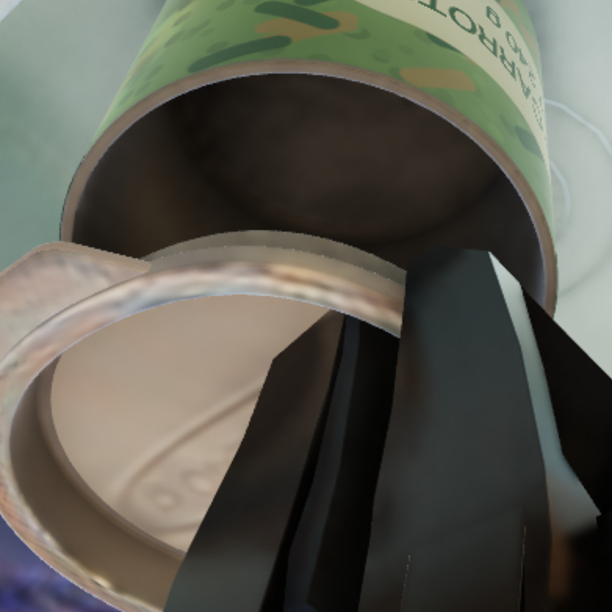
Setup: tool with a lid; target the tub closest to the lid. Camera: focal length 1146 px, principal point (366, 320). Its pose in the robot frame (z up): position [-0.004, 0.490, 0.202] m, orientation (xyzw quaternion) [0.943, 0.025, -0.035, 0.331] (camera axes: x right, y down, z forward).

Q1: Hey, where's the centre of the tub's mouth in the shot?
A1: (306, 289)

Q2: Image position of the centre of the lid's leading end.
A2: (274, 425)

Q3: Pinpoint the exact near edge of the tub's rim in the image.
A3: (350, 78)

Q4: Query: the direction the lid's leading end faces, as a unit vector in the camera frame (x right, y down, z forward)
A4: [0.11, -0.66, 0.74]

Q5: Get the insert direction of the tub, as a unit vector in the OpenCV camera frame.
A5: [0.08, -0.62, 0.78]

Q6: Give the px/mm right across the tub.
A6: 8.0

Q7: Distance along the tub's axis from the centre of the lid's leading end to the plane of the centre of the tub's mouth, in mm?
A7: 19.0 mm

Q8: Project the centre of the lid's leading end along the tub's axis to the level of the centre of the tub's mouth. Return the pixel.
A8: (295, 322)

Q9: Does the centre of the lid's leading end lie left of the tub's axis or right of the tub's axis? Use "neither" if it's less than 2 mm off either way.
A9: neither

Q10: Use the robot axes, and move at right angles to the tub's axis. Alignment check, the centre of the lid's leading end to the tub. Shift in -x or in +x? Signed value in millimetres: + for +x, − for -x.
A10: 1.4

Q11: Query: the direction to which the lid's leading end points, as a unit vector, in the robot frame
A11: [0.03, 0.06, -1.00]

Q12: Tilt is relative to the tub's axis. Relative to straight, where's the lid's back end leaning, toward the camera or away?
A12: It's leaning away from the camera.

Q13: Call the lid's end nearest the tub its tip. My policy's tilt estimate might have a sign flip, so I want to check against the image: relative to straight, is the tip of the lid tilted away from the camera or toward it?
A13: The tip is tilted toward the camera.

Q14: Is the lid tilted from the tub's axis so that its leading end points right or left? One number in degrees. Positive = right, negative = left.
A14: 0.9

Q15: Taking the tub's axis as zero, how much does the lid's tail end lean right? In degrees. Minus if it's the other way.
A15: -0.9

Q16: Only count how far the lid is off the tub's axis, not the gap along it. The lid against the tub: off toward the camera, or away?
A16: away

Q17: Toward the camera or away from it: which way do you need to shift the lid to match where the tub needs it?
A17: Toward

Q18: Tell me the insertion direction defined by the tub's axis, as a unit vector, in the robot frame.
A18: [0.00, 0.00, -1.00]

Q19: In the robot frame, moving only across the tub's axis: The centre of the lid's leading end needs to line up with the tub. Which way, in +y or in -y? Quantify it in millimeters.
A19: 5.4 mm +y
